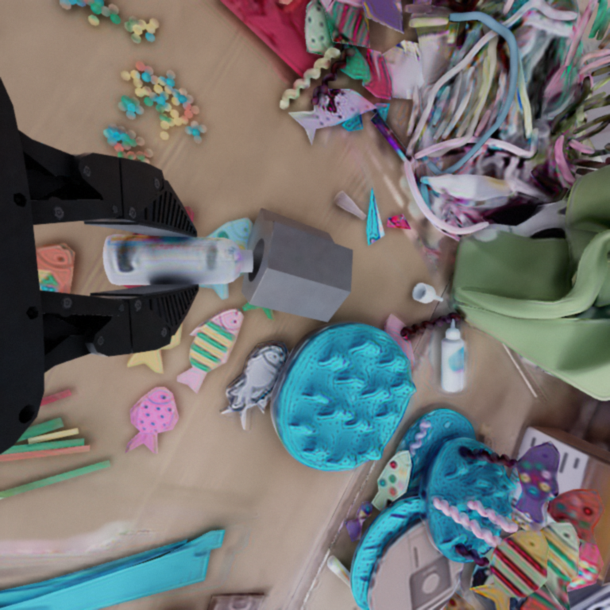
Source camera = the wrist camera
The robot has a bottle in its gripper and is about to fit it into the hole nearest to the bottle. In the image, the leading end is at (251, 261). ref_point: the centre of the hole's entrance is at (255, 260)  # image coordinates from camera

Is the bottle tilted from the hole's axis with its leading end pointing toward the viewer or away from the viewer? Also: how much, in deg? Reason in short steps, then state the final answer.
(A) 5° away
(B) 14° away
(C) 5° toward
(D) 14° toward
If it were straight, the bottle would be seen about 77° from end-on
It's seen about 82° from end-on
Its back end leans 82 - 77 = 5° away from the viewer, so its leading end points toward the viewer
Answer: C
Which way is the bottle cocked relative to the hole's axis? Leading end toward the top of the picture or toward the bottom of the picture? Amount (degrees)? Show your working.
Leading end at (251, 261)
50 mm back along its center line: (174, 260)
If it were straight, that would be at (176, 239)
The difference has a component of 21.5 px toward the bottom of the picture
At about 1.56 px/mm, that's 21.5 / 1.56 = 13.8 mm
Its back end leans asin(13.8 / 50) = 16° that way, so its leading end points toward the top of the picture
Answer: 16° up
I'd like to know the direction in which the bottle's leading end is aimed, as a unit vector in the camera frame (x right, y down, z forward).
[0.95, -0.04, 0.30]
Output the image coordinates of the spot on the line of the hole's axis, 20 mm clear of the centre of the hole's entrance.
(228, 251)
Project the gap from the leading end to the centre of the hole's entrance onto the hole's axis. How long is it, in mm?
3.4 mm
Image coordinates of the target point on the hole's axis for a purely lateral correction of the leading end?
(251, 258)
